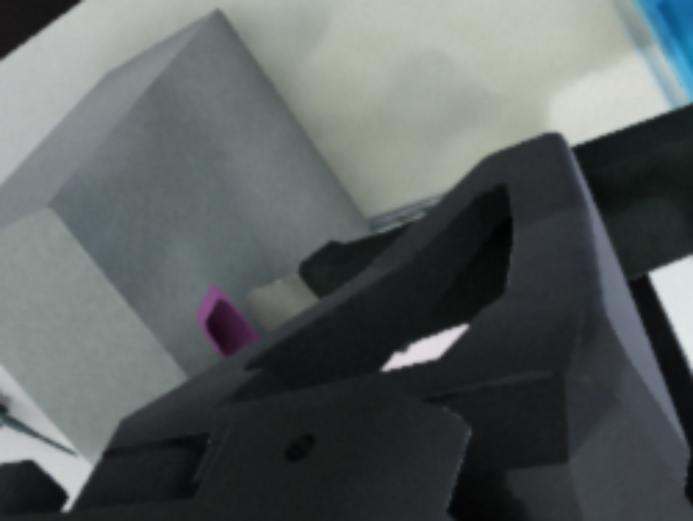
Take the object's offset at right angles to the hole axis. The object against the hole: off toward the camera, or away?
away
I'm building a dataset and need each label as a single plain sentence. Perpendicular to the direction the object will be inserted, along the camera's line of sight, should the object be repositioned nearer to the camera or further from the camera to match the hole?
It should be repositioned nearer to the camera.
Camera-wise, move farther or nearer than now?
Nearer
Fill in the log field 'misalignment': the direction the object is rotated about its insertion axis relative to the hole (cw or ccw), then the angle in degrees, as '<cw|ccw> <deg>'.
ccw 10
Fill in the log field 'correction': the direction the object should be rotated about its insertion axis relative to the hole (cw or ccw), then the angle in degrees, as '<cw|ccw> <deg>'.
cw 10
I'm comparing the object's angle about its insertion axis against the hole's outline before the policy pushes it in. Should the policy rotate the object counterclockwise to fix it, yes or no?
No.
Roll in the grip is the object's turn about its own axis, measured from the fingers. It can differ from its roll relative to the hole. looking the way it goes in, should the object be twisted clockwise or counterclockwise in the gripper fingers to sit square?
clockwise
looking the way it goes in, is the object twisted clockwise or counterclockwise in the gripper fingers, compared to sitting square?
counterclockwise
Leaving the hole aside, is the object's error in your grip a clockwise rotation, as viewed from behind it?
No
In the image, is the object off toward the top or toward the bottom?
Top
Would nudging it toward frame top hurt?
Yes
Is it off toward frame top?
Yes
